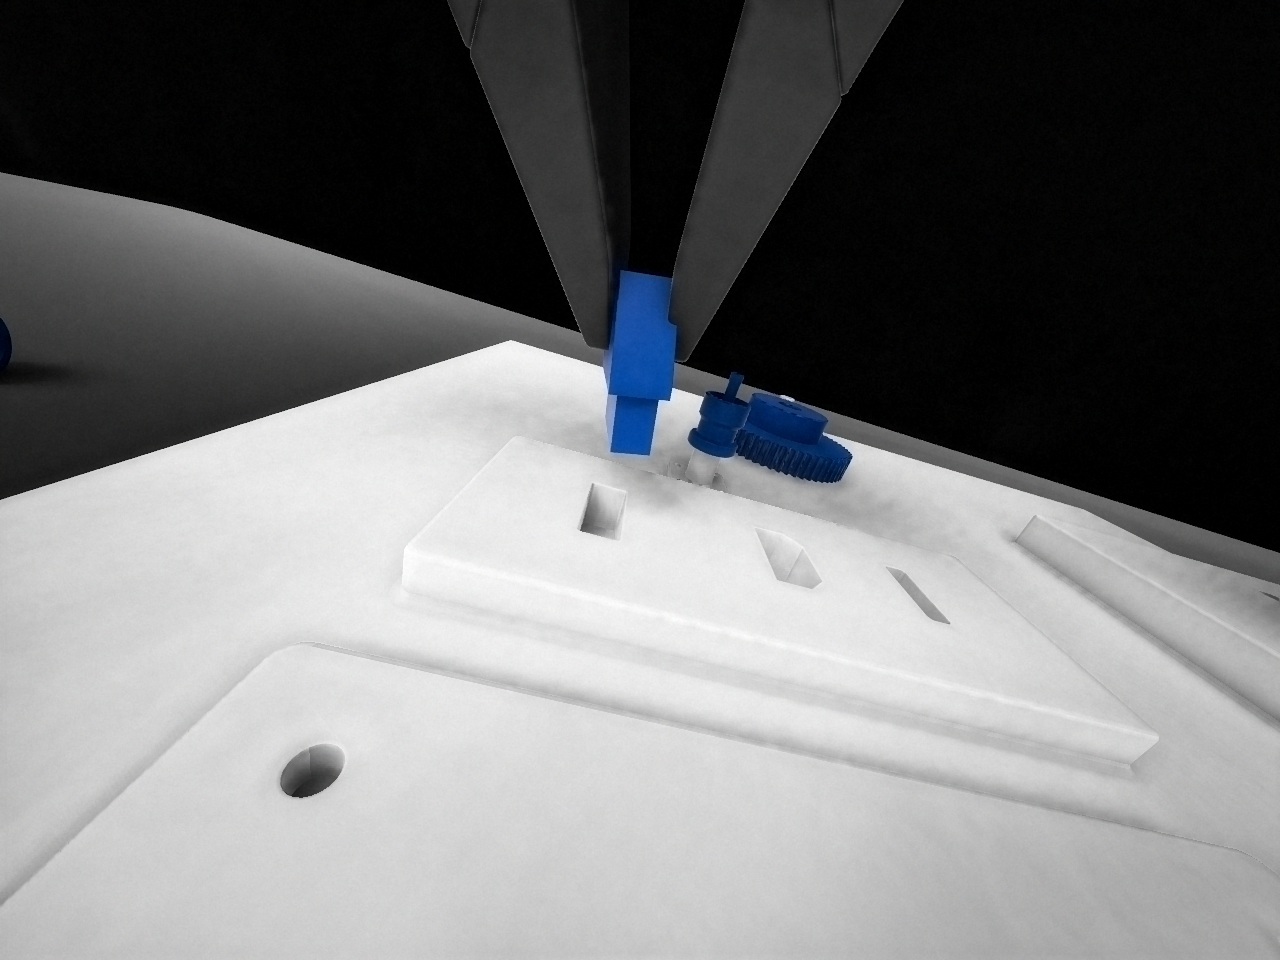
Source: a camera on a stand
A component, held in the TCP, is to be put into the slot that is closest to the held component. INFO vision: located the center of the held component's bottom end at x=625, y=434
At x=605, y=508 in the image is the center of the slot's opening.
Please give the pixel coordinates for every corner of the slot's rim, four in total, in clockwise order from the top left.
x=592, y=481, x=627, y=491, x=620, y=540, x=577, y=529

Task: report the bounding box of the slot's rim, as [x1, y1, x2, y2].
[577, 481, 627, 540]

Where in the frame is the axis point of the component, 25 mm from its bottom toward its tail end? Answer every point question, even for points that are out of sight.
x=645, y=282

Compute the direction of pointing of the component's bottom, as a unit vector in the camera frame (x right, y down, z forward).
[-0.14, 0.89, 0.43]

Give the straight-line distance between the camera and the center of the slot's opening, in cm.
8.0 cm

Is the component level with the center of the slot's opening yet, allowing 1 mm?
No

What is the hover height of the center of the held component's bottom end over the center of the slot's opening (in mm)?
14 mm

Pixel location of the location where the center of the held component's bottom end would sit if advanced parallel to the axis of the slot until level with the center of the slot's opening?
x=605, y=502

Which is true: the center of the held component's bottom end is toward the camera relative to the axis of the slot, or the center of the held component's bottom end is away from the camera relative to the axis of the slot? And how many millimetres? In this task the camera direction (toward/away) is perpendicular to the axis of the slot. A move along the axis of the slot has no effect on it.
Away, 2 mm

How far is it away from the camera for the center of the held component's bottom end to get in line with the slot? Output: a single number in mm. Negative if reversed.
-2

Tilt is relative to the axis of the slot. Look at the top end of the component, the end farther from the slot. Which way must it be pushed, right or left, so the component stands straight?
Right

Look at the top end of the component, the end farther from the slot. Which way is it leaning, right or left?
Left

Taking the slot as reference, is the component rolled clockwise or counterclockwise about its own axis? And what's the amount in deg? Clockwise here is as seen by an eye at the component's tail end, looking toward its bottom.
Counterclockwise, 9°

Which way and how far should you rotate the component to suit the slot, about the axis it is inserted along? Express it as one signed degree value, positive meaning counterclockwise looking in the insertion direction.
-9°

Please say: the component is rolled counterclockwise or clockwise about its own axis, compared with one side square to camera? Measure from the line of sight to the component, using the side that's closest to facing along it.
Counterclockwise

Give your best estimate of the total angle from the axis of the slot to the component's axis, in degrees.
8°
